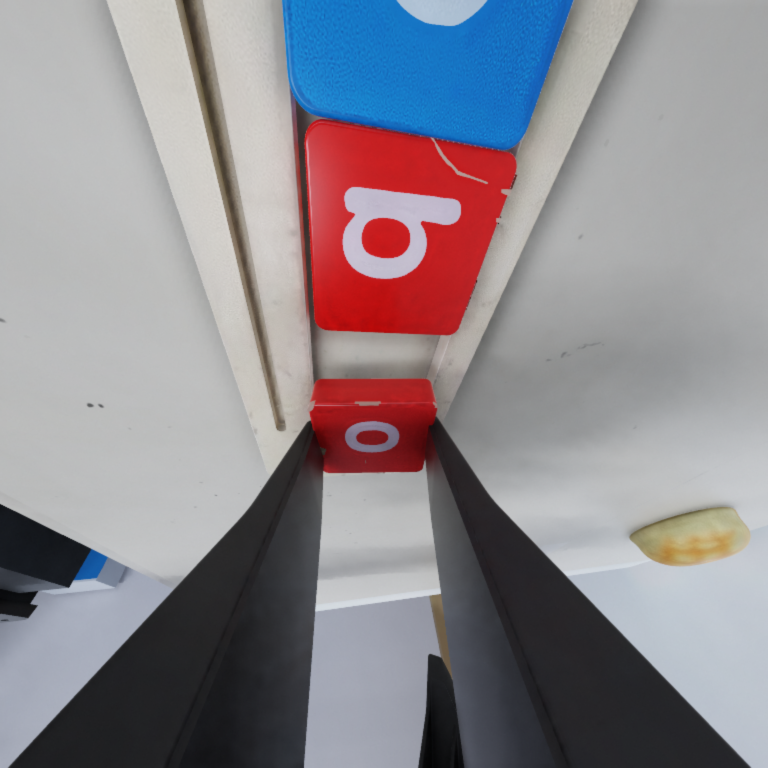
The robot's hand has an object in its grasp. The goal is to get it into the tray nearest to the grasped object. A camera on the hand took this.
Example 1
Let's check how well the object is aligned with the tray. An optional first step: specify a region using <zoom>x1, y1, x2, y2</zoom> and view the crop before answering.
<zoom>260, 160, 600, 500</zoom>
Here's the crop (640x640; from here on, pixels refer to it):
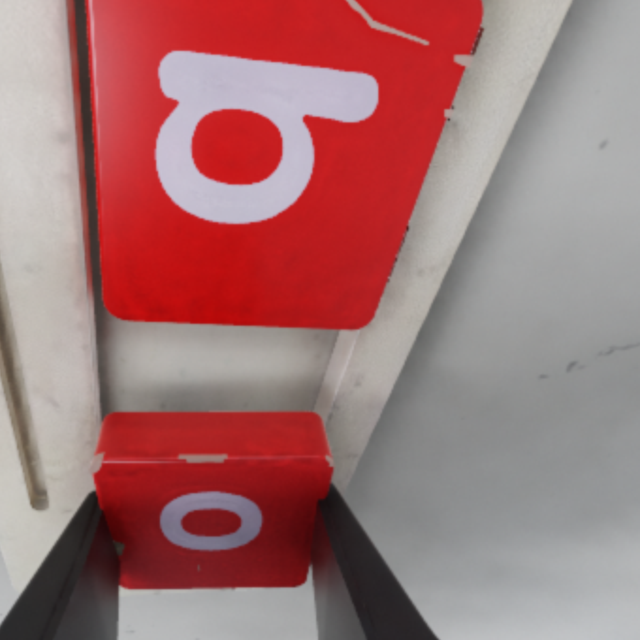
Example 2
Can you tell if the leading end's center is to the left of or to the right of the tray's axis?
Right
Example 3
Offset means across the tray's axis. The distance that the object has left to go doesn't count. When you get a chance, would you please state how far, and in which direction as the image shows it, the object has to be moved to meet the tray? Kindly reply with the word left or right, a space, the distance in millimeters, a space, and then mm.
left 0.8 mm
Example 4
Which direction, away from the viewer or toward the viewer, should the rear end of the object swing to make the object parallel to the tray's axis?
Away
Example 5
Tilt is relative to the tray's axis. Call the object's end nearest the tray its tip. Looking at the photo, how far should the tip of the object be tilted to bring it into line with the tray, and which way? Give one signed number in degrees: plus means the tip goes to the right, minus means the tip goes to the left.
-5°
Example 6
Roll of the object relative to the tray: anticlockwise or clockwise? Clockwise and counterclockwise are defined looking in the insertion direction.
Anticlockwise
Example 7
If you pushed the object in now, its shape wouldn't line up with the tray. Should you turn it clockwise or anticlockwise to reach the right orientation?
Turn it clockwise.
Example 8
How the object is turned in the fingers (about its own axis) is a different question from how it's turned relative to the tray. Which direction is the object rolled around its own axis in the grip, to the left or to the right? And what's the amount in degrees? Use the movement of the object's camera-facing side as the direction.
Right, 3 degrees
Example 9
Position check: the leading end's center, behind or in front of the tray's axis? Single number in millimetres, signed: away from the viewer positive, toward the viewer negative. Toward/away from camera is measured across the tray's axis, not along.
-1.6
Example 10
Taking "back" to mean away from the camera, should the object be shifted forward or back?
back
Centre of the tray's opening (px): [207, 478]
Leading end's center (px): [212, 485]
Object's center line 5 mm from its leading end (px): [212, 510]
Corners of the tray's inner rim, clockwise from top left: [85, 283], [370, 300], [268, 578], [108, 586]
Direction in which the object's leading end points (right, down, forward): [-0.04, -0.67, 0.74]
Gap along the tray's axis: 2.8 mm
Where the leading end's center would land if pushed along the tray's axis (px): [211, 471]
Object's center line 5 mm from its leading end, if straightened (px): [215, 510]
